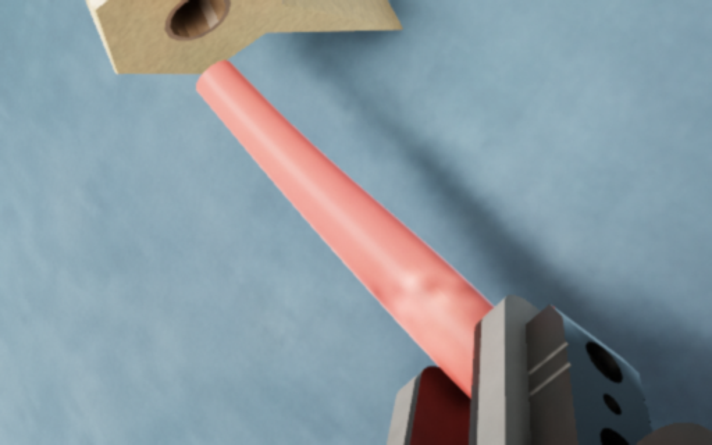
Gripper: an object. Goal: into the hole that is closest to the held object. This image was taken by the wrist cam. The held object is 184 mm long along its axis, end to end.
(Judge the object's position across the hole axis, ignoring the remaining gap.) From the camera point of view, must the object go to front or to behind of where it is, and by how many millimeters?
To front, 3.4 mm

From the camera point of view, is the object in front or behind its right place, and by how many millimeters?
Behind, 3.4 mm

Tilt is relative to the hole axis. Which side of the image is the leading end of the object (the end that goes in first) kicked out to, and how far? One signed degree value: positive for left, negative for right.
17°

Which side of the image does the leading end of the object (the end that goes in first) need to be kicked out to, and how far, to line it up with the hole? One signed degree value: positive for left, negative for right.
-17°

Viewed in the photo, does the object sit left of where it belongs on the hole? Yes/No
Yes

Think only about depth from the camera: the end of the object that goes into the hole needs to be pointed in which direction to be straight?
Away from the camera

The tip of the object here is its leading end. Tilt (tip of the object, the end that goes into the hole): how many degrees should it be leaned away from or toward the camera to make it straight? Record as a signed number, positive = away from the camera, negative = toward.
5°
